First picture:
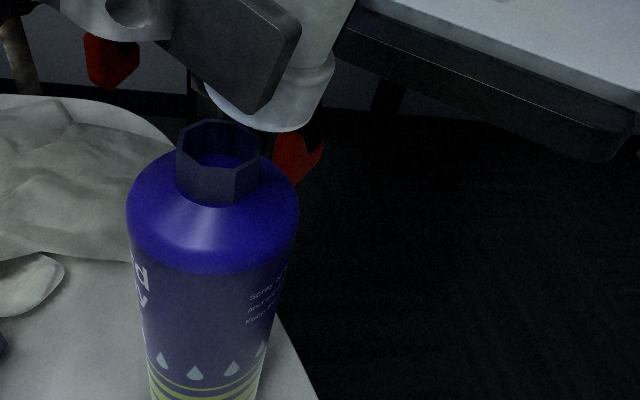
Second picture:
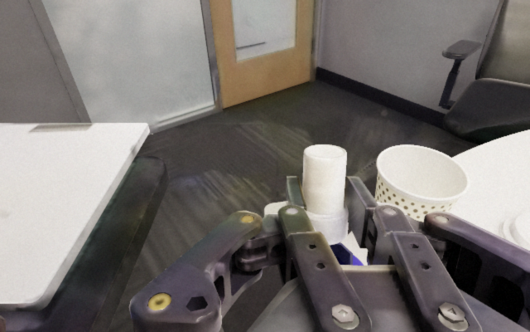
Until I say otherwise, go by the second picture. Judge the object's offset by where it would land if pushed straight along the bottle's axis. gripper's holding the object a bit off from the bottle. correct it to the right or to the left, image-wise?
to the right
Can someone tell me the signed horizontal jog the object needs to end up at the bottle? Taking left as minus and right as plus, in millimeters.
+8.7 mm
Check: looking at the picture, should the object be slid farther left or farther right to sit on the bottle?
Farther right
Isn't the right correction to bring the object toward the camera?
Yes
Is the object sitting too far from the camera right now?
Yes
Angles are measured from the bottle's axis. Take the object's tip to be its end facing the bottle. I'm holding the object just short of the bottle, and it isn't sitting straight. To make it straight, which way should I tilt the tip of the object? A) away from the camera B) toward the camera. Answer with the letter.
A
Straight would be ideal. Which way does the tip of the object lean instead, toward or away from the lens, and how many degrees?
Toward the lens, 13°
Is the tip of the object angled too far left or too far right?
Too far right
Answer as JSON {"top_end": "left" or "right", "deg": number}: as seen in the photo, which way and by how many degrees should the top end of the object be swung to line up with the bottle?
{"top_end": "right", "deg": 3}
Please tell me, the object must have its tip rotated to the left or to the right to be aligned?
To the left.
